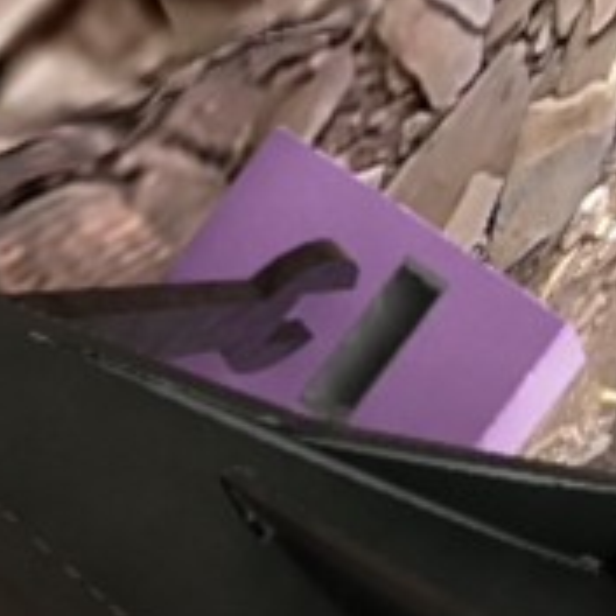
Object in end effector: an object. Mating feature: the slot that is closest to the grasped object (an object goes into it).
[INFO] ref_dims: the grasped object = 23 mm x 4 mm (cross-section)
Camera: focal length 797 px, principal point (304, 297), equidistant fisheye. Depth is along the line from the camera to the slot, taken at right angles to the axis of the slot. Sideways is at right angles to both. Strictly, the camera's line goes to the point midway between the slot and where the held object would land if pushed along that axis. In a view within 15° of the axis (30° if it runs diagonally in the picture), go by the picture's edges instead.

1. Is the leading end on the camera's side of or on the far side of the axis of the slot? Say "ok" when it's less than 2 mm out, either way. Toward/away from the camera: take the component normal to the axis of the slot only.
Far side
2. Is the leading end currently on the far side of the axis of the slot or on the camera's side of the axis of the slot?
Far side
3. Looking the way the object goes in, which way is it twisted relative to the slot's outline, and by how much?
Clockwise, 11°
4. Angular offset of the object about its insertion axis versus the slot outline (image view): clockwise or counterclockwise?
clockwise
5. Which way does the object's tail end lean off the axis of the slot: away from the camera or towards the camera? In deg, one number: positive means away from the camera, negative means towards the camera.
1
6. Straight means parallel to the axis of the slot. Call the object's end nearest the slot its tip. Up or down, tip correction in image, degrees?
Down 19°
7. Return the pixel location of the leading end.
(326, 304)
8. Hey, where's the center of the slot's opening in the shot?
(372, 343)
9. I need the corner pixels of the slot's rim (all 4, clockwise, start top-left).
(402, 262), (442, 291), (340, 425), (303, 393)
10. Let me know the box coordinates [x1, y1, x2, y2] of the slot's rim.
[303, 262, 442, 425]
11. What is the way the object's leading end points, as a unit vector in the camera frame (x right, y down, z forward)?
[0.56, -0.05, 0.83]
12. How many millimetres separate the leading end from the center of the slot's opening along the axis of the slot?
15.2 mm
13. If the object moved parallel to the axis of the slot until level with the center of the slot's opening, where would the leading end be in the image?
(360, 324)
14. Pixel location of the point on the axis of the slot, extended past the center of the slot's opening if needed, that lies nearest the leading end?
(339, 325)
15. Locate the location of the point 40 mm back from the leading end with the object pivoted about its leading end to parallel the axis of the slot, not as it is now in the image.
(186, 219)
